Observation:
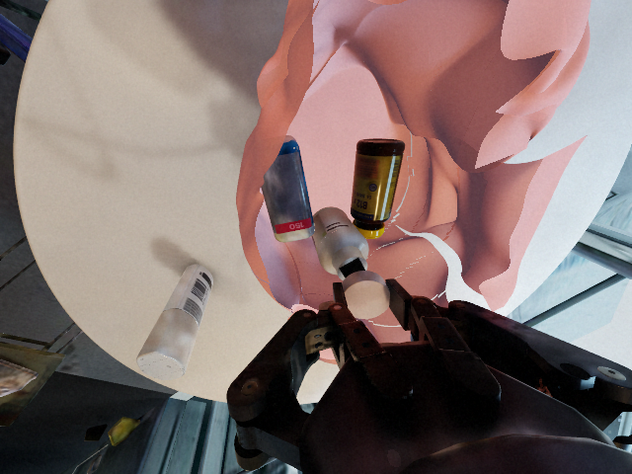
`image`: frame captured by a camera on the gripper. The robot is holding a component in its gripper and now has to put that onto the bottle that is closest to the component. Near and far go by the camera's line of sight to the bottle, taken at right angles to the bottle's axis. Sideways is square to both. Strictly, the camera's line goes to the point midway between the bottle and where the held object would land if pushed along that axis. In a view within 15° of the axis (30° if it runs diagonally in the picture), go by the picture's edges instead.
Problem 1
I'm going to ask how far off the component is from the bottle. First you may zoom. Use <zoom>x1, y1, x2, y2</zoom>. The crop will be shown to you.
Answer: <zoom>310, 220, 410, 320</zoom>
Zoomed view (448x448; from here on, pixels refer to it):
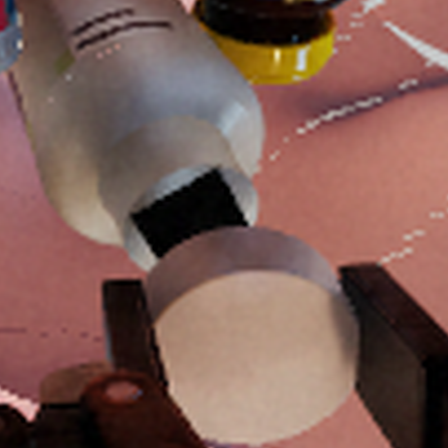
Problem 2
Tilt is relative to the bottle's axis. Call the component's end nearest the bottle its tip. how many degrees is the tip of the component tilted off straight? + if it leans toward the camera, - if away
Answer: -13.5°
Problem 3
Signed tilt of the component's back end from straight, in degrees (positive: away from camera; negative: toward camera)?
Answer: -13.5°
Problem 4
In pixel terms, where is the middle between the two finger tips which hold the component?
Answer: (238, 321)
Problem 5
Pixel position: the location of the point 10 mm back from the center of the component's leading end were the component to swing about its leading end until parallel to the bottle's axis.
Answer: (259, 355)
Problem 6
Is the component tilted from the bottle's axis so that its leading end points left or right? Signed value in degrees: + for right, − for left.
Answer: 7.9
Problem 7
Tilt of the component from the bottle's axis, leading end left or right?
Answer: Right
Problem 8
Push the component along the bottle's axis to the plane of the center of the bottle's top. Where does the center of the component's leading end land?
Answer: (187, 222)
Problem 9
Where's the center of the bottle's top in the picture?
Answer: (191, 222)
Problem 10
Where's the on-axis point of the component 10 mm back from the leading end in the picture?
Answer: (248, 350)
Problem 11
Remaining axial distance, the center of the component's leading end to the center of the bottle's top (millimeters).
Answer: 26.4 mm
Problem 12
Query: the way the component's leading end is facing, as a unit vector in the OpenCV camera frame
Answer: [0.03, -0.39, 0.92]
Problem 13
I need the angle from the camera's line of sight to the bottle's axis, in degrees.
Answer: 46.3°
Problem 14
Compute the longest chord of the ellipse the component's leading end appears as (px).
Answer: 209 px
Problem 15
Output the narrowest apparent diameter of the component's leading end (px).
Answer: 166 px
